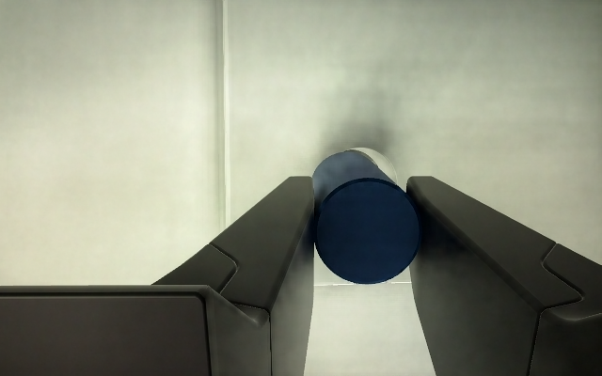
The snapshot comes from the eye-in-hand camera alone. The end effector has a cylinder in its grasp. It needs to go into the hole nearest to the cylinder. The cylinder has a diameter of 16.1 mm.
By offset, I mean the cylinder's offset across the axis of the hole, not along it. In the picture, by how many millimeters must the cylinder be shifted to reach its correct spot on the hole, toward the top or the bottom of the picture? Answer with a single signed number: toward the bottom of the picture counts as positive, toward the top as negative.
-0.7 mm
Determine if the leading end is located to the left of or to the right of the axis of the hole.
left
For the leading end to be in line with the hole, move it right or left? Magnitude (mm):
right, 4.6 mm
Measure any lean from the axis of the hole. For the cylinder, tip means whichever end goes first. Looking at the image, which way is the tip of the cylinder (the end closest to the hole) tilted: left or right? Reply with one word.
right
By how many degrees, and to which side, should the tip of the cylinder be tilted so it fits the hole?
7.1° to the left
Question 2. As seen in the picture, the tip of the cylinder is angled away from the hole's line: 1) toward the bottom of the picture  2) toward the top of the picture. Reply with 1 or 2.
2
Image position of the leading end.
[346, 188]
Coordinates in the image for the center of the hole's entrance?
[360, 184]
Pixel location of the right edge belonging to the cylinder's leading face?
[382, 188]
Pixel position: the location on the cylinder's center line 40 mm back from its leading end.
[362, 221]
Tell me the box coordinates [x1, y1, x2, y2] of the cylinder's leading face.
[310, 151, 382, 223]
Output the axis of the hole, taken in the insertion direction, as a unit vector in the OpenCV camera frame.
[-0.12, -0.03, 0.99]
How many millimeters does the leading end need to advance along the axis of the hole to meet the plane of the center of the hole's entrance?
Hard to tell when looking along the axis: probably 0 to 9 mm. A side view would settle it.
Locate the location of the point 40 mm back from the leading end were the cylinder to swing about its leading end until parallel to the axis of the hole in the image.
[393, 195]
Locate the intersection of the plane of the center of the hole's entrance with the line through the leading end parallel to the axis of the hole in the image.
[341, 187]
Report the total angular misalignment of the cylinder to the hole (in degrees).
9.2°
